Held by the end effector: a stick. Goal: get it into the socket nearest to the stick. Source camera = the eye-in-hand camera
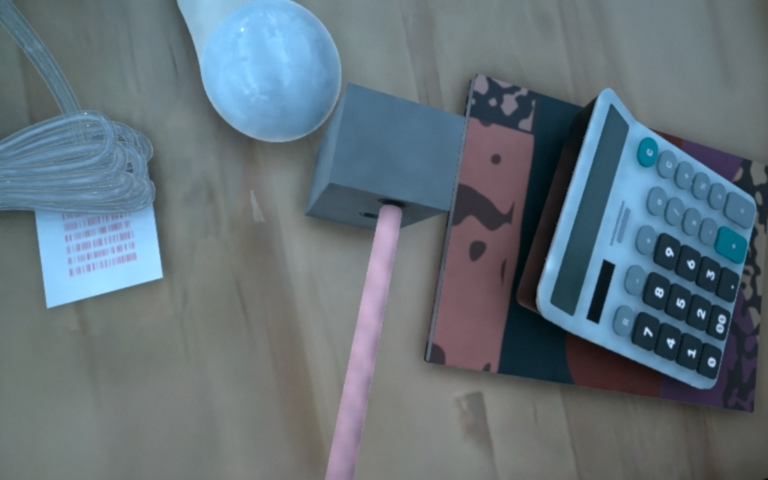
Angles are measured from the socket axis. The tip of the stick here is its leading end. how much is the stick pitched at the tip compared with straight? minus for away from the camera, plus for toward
-9°
